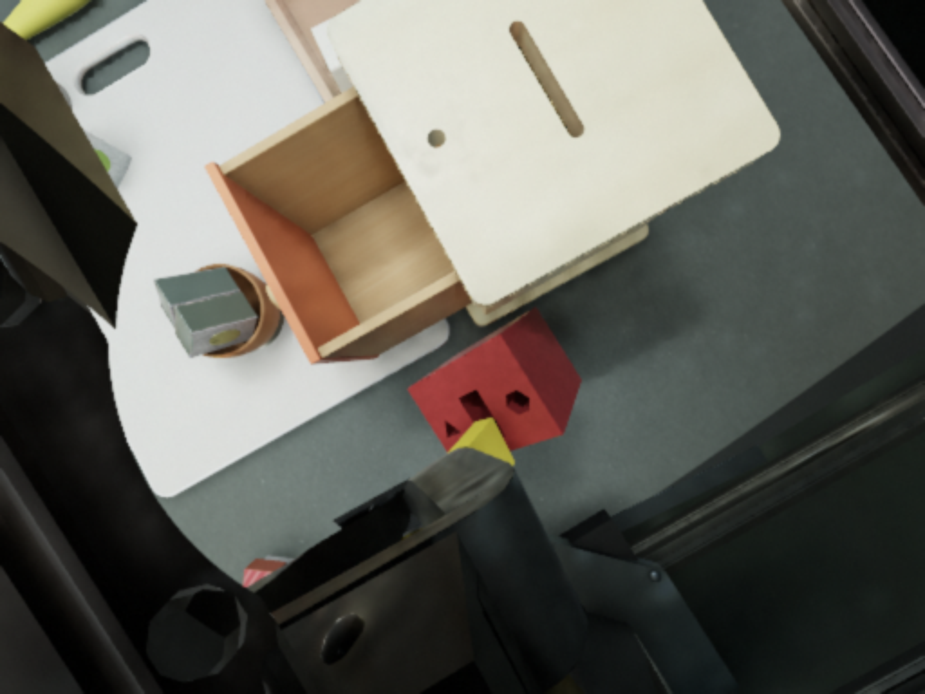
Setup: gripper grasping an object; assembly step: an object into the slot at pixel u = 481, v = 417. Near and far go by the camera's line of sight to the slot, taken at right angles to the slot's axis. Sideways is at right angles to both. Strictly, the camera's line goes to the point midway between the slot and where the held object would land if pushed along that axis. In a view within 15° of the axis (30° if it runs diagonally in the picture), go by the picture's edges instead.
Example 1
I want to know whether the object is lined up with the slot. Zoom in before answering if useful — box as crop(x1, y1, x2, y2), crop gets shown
crop(420, 340, 610, 530)
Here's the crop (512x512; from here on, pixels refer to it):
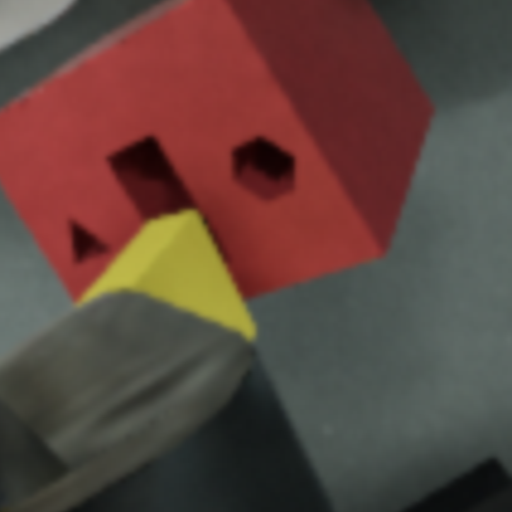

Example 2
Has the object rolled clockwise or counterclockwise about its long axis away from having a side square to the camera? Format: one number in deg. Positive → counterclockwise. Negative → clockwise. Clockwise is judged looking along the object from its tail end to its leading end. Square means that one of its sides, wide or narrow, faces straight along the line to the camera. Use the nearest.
-34

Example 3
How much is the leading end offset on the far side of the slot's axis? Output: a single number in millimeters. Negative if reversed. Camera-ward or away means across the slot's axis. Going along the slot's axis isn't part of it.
3

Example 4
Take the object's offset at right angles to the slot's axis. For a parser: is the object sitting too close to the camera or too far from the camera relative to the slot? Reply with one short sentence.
It is too far from the camera.

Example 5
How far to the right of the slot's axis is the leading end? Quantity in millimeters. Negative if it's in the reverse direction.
12

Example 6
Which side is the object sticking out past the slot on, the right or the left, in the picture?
right
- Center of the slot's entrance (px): (167, 209)
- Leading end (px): (205, 272)
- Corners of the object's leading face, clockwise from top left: (153, 216), (196, 205), (257, 330), (212, 336)
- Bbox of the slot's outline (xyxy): [103, 133, 233, 281]
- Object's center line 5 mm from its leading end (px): (193, 288)
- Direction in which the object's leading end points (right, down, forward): [0.48, -0.30, 0.82]
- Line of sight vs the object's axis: 42 deg
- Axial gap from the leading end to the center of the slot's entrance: 4 mm
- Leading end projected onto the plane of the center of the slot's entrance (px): (212, 261)
